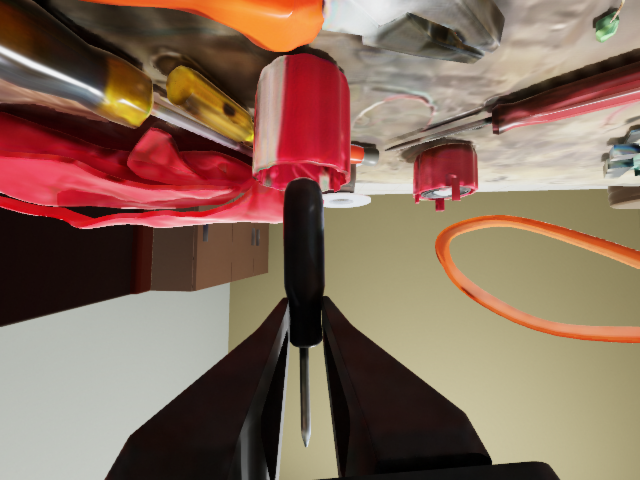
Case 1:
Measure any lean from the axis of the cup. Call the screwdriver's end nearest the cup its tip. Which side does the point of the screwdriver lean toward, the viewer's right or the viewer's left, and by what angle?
The viewer's left, 2°
